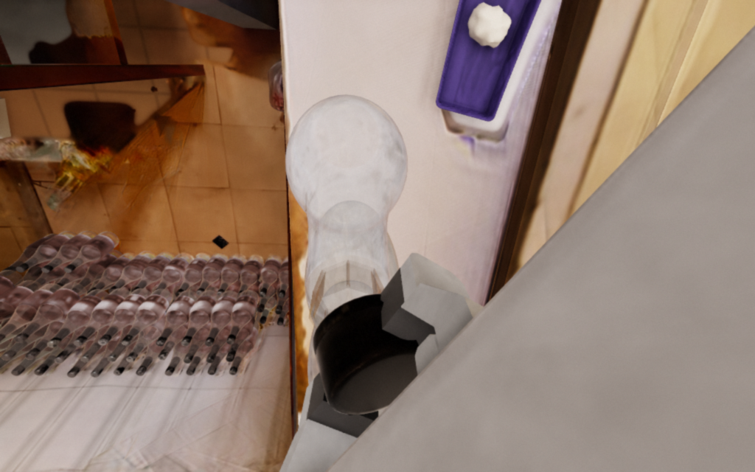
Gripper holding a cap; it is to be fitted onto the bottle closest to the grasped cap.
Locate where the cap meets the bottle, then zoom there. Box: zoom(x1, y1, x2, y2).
zoom(280, 230, 460, 410)
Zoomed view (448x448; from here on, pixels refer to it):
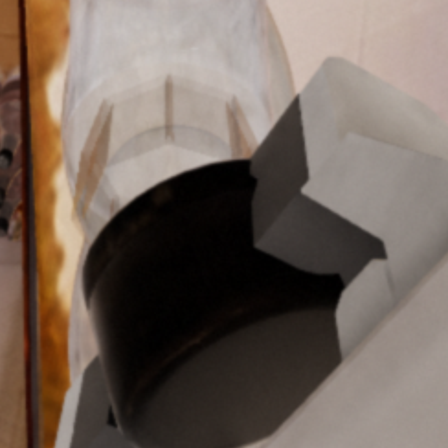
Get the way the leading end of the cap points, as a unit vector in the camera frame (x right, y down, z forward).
[-0.35, -0.59, 0.73]
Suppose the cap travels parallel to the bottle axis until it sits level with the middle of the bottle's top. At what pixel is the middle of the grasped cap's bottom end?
(205, 210)
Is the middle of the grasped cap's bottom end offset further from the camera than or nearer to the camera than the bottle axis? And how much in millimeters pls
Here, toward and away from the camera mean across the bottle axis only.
Nearer, 0.5 mm
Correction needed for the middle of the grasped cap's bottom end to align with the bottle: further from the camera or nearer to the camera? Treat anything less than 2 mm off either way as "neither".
neither
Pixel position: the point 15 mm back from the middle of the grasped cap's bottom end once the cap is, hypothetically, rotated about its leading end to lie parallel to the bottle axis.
(213, 351)
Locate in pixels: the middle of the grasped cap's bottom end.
(207, 247)
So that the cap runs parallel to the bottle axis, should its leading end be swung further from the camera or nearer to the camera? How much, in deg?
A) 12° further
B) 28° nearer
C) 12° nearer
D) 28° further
A
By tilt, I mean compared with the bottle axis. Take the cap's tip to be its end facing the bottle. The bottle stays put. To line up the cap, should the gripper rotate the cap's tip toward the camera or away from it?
Rotate the tip 12° away from the camera.
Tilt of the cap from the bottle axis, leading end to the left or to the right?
Left
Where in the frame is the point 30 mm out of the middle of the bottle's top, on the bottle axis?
(172, 432)
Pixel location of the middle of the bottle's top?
(171, 215)
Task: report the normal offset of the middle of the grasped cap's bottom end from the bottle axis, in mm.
4.2 mm
